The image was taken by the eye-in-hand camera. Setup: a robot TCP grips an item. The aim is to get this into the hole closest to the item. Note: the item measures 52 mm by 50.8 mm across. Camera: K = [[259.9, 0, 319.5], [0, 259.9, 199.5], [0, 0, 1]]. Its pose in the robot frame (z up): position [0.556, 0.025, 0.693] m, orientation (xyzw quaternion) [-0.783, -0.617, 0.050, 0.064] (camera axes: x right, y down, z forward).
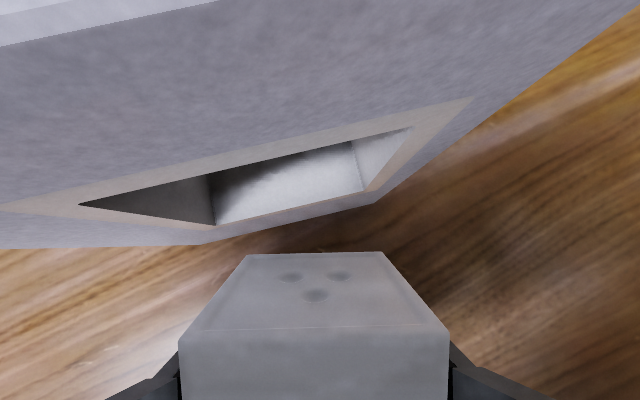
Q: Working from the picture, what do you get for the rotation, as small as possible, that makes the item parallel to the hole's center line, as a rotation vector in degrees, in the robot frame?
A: [0, -16, 12]
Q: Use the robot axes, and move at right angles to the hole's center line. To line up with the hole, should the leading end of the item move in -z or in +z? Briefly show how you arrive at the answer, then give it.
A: Move right ≈ -4.7 mm, along [0.00, 1.00, -0.08]
Move away from the camera ≈ -8.4 mm, along [0.00, -0.08, -1.00]
z: -4.7 × -0.08 + -8.4 × -1.0 = 8.8 mm
Answer: +z
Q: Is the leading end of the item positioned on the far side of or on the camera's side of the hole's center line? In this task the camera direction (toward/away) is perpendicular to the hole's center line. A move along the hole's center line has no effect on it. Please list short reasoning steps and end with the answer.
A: Leading end at [314, 279], hole at [277, 194]
Gap along the axis ≈ 24.7 mm
Pushed straight in, it lands at [295, 196]
Its miss has a component of 5.9 px away from the camera
Scale that way ≈ 0.71 px/mm
Offset = 5.9 / 0.71 = 8.3 mm
Answer: far side
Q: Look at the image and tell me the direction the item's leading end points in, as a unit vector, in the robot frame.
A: [-0.94, 0.21, 0.27]
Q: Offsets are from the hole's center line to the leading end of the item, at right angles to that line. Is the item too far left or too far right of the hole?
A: right
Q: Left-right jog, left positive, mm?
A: 4.7 mm
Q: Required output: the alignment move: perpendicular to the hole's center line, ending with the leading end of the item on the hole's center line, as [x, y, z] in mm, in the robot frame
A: [0.0, -4.0, 8.7]
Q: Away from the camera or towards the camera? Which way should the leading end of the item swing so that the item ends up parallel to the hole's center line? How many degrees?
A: away, 17°
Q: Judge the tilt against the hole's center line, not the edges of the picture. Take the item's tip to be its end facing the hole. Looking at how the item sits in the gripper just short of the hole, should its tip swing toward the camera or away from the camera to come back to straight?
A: Its tip should swing 17° away from the camera.
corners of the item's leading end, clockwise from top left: [246, 253], [382, 250], [452, 331], [174, 340]
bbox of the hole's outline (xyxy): [73, 124, 417, 226]
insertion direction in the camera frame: [-0.23, -0.96, 0.16]
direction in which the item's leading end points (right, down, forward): [-0.02, -0.99, -0.11]
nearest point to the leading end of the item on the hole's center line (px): [298, 288]
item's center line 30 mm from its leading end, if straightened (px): [340, 393]
